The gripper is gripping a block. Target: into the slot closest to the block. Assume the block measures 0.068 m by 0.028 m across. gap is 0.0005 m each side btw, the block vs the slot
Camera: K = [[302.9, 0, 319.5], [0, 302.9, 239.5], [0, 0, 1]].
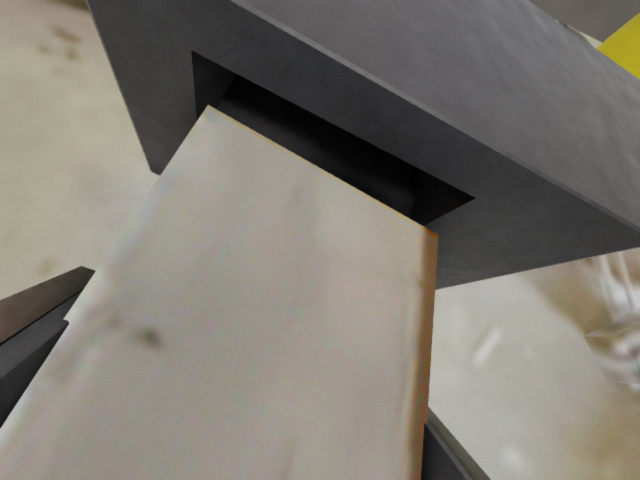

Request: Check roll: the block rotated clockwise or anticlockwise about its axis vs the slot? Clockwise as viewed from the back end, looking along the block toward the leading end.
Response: clockwise
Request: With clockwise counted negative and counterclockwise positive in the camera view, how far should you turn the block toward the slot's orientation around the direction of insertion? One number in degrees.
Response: +6°
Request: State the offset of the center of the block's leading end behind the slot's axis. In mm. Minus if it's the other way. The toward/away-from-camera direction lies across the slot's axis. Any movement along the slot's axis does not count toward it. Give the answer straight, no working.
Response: +12.2
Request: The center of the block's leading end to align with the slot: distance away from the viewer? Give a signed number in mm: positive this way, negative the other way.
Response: -12.2
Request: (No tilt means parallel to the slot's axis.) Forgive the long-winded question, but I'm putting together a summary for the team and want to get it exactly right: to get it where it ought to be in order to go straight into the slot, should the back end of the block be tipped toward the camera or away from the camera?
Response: Away
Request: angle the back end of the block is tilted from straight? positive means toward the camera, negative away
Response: +7°
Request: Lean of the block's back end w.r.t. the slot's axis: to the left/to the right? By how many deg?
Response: right, 2 deg
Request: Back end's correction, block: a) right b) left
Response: b
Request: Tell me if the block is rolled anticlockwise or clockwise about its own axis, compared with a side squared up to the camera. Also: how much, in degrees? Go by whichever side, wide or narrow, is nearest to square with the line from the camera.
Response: clockwise, 16 deg
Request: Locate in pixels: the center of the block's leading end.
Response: (314, 203)
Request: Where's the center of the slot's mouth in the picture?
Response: (325, 165)
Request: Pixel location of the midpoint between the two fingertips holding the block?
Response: (257, 364)
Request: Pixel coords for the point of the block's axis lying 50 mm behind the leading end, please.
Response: (255, 388)
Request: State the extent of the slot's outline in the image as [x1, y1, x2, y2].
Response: [191, 50, 475, 235]
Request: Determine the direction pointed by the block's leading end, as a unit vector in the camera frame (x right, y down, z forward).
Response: [0.24, -0.84, 0.49]
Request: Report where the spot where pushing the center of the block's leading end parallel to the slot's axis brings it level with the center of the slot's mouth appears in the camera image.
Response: (319, 189)
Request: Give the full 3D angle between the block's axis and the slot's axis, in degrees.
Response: 7 deg
